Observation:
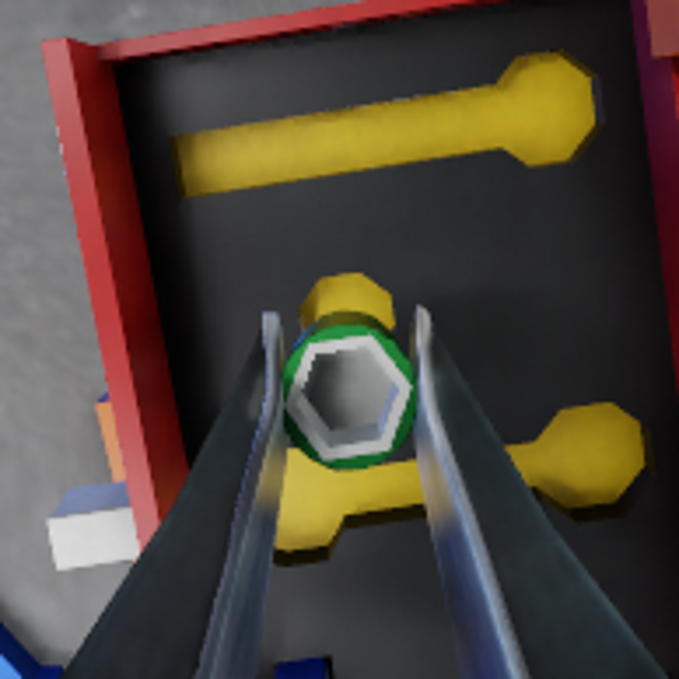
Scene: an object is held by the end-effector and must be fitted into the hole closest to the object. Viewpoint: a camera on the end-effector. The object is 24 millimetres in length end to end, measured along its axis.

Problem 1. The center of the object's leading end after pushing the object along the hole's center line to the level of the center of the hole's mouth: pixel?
(346, 306)
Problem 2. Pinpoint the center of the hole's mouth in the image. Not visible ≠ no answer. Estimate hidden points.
(347, 320)
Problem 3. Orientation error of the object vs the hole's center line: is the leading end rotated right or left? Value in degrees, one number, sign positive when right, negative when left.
0
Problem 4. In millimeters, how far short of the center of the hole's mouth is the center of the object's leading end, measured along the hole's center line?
Can't tell exactly from this far: roughly 30 to 47 mm. A closer look would help.
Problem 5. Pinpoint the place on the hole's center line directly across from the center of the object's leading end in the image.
(347, 385)
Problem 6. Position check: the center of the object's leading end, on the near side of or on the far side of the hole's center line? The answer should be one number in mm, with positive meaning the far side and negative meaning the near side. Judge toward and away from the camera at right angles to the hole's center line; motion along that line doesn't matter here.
-3.7
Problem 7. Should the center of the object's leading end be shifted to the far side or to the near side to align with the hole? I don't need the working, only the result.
Far side
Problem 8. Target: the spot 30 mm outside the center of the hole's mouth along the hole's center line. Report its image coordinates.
(347, 369)
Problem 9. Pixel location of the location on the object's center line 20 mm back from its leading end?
(347, 390)
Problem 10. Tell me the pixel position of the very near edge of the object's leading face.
(346, 309)
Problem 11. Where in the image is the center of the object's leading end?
(347, 367)
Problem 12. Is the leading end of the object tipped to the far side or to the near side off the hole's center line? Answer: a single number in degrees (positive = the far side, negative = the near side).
13
